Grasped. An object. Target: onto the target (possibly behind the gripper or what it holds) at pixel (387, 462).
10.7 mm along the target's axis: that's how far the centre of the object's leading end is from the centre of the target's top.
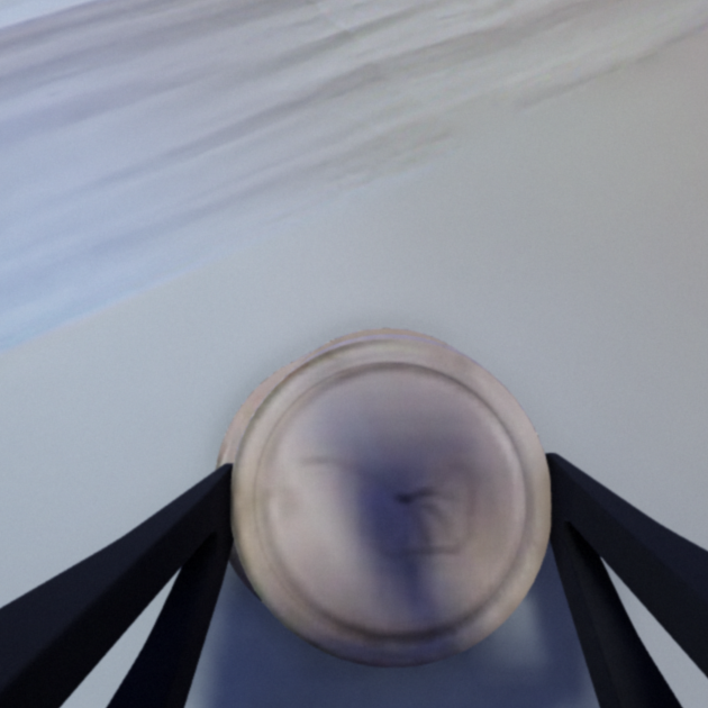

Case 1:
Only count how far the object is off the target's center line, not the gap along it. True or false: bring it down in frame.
False
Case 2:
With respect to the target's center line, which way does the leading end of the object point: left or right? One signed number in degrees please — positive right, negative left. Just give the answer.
+4
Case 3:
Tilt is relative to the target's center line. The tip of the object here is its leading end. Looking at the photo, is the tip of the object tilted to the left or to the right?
To the right.
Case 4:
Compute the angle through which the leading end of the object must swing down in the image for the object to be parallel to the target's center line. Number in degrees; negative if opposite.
+12
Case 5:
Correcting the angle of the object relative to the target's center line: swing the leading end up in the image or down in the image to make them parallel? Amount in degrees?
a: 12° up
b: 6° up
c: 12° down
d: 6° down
c
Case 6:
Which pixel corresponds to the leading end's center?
(390, 484)
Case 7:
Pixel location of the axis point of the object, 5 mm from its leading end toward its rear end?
(389, 494)
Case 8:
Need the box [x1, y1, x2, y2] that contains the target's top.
[249, 327, 521, 622]
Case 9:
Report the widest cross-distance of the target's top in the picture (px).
295 px
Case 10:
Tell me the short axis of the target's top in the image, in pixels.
271 px
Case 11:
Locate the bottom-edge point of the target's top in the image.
(386, 624)
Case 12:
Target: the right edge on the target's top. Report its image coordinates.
(521, 461)
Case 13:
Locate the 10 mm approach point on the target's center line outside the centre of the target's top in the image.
(388, 469)
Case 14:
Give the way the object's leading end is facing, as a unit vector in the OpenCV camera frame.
[0.02, 0.04, 1.00]
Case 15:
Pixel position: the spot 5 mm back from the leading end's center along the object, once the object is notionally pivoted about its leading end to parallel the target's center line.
(391, 489)
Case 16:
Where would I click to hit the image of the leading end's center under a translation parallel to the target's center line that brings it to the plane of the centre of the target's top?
(388, 475)
